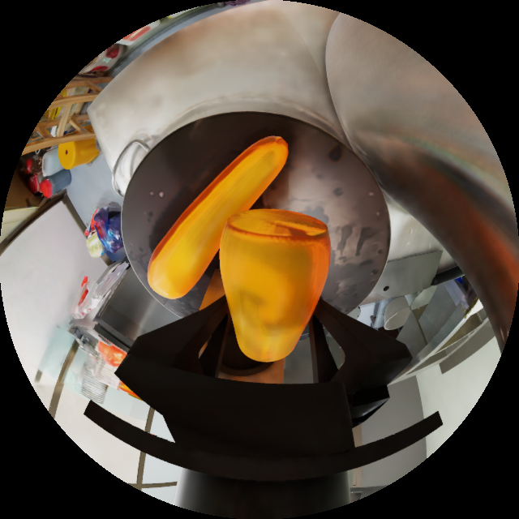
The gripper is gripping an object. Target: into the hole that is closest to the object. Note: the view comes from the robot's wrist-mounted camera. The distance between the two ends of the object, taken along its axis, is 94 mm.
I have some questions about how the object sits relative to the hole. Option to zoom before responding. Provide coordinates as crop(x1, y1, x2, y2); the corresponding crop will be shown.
crop(110, 220, 360, 470)
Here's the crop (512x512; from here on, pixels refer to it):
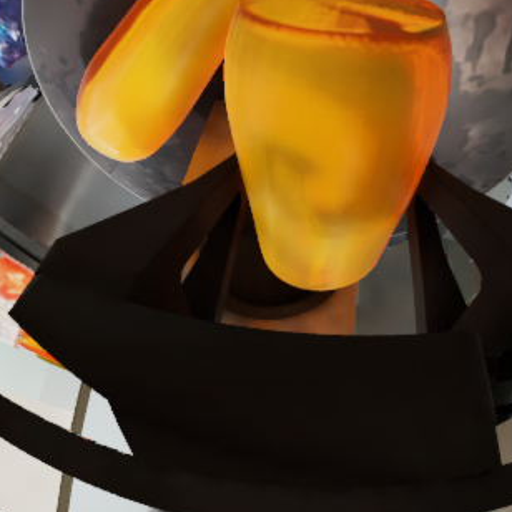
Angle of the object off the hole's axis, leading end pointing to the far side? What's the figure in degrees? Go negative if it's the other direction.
-11
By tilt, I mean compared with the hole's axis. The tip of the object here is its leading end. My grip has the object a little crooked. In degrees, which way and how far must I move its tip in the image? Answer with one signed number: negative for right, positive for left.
-2°
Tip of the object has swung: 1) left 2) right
1
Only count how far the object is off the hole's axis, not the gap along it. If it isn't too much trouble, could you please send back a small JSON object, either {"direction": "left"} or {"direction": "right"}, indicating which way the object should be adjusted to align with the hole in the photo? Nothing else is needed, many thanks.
{"direction": "left"}
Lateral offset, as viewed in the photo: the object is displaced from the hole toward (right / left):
Right
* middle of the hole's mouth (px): (273, 255)
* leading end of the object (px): (322, 244)
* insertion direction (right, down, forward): [-0.01, 0.76, 0.65]
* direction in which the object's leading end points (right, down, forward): [-0.04, 0.87, 0.49]
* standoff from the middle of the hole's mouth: 12 mm
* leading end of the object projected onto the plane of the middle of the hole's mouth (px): (320, 256)
